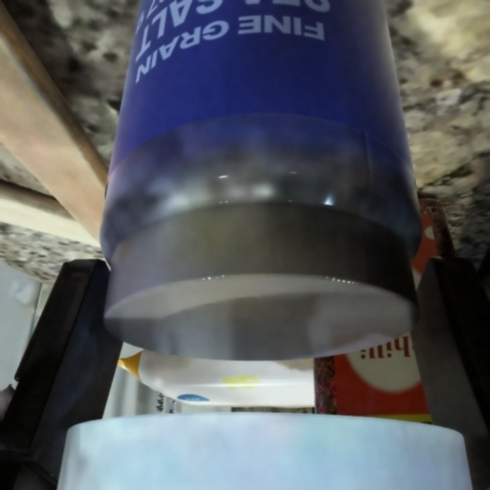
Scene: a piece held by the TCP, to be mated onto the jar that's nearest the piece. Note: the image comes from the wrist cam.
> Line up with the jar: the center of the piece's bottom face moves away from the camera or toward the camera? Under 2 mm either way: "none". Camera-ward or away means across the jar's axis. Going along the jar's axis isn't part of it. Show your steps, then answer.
Leading end at (261, 437), jar at (259, 333)
Gap along the axis ≈ 18.1 mm
Pushed straight on, it lands at (260, 337)
Its miss has a component of 3.7 px away from the camera
Scale that way ≈ 1.27 px/mm
Offset = 3.7 / 1.27 = 2.9 mm
Answer: Toward
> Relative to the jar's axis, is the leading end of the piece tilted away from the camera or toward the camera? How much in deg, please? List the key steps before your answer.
If it were straight, the piece would be seen about 88° from end-on
It's seen about 85° from end-on
Its rear end leans 88 - 85 = 3° toward the camera, so its leading end points away from the camera
Answer: Away, 3°
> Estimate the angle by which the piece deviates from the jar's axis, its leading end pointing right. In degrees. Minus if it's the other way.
1
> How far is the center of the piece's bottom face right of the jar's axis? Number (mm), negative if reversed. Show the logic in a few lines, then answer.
Leading end at (261, 437), jar at (259, 333)
Gap along the axis ≈ 18.1 mm
Pushed straight on, it lands at (260, 337)
Its miss has a component of 0.1 px right
Scale that way ≈ 5.11 px/mm
Offset = 0.1 / 5.11 = 0.0 mm
Answer: 0.0
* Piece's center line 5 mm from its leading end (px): (261, 468)
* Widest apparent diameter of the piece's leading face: 394 px
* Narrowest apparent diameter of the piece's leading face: 39 px
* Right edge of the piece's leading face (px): (448, 441)
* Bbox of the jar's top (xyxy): [101, 278, 421, 362]
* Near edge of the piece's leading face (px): (261, 410)
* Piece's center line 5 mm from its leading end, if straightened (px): (262, 468)
